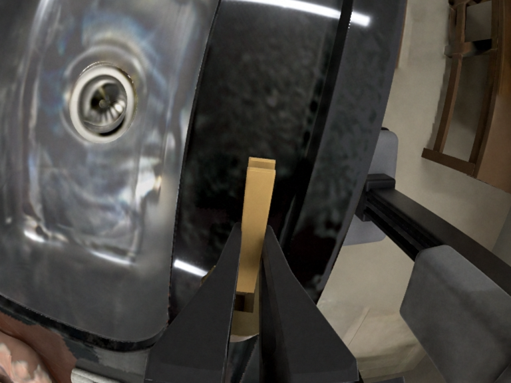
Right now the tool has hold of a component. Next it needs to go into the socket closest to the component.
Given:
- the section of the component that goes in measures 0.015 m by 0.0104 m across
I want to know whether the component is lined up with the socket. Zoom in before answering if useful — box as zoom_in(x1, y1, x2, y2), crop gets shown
zoom_in(180, 220, 300, 340)
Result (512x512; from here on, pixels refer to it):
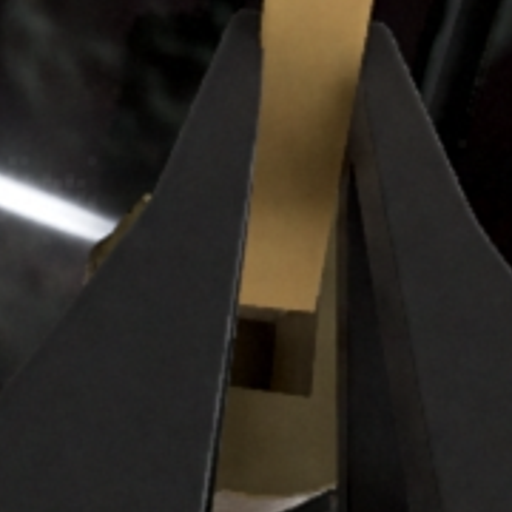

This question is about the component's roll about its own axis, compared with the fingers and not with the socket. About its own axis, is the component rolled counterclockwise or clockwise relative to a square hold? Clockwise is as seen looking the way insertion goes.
clockwise

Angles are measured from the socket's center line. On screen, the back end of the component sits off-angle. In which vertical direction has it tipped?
Up
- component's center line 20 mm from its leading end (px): (291, 172)
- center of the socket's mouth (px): (263, 324)
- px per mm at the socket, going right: 6.6

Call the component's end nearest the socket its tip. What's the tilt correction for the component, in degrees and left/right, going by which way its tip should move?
8° left

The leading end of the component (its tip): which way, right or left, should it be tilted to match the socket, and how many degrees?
Left, 8°
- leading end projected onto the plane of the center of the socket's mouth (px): (252, 299)
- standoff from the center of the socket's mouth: 19 mm

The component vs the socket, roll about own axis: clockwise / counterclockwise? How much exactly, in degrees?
1° clockwise
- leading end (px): (279, 261)

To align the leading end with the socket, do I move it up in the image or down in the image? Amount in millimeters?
4 mm down

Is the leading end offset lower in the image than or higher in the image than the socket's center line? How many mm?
4 mm higher
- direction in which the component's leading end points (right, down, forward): [-0.10, 0.80, 0.59]
